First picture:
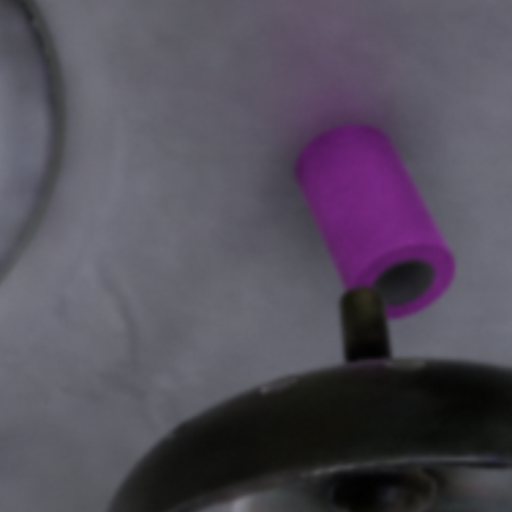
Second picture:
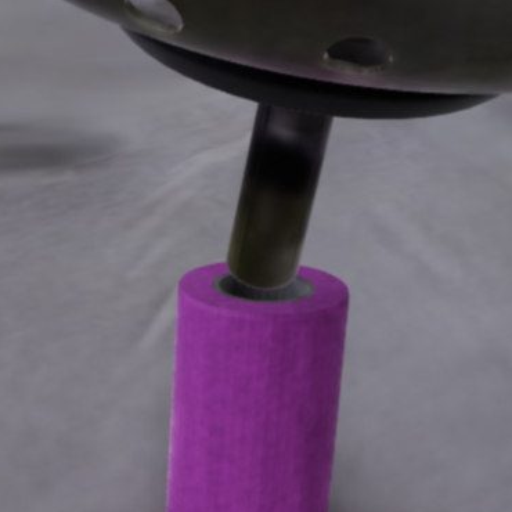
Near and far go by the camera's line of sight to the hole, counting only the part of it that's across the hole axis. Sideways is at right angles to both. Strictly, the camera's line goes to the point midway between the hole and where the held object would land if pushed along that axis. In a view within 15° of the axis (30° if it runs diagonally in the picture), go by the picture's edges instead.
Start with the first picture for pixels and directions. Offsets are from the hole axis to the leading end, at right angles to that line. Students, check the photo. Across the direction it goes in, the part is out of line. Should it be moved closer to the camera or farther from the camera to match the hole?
Farther
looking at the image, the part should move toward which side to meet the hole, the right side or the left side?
the right side
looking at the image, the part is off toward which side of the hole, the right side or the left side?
the left side
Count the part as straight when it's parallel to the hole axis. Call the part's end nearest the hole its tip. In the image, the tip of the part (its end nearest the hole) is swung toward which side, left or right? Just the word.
right
